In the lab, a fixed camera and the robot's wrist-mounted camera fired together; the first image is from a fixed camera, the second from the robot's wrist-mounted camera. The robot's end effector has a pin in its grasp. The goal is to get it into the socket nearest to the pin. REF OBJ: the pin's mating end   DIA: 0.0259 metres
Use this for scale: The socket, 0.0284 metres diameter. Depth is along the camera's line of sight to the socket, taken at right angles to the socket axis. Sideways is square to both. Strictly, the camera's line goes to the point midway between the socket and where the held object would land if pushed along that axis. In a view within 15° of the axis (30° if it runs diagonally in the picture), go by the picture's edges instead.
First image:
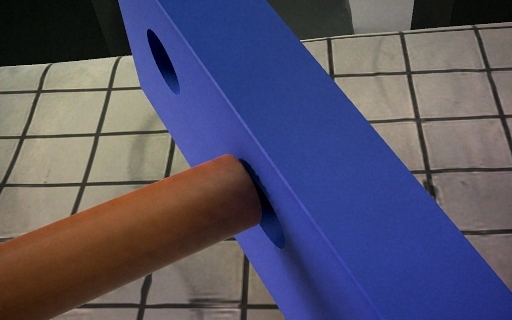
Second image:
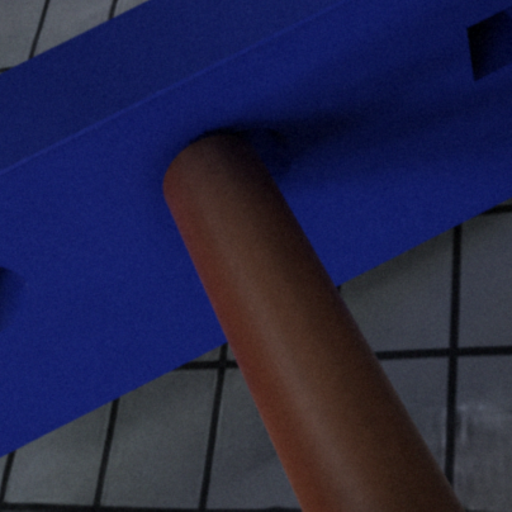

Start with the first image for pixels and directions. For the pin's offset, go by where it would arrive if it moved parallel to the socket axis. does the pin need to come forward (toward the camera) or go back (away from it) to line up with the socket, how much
back, 3.5 mm
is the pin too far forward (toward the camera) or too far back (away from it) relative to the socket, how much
too far forward, 3.5 mm
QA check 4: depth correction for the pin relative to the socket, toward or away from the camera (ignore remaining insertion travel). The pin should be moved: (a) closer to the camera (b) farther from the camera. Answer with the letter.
b
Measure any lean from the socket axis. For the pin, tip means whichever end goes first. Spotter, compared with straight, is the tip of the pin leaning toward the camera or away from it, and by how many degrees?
Away from the camera, 5.3°
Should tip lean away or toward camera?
toward
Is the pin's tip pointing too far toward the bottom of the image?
Yes
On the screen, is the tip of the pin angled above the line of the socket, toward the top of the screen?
No
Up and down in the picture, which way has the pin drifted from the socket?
Up
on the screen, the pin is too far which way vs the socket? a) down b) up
b
